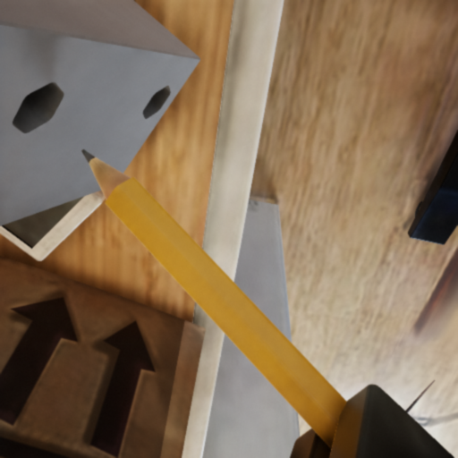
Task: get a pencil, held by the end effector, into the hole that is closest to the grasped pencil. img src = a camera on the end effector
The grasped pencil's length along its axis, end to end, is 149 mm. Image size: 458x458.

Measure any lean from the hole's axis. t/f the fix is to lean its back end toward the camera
false
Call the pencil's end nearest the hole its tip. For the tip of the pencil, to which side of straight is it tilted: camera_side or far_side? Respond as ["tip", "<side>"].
["tip", "far_side"]
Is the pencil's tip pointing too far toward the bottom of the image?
No
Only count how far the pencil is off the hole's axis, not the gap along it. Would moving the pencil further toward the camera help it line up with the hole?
Yes
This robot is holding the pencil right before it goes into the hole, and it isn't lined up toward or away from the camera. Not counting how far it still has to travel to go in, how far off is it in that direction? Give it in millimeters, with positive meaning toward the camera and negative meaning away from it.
-3.9 mm
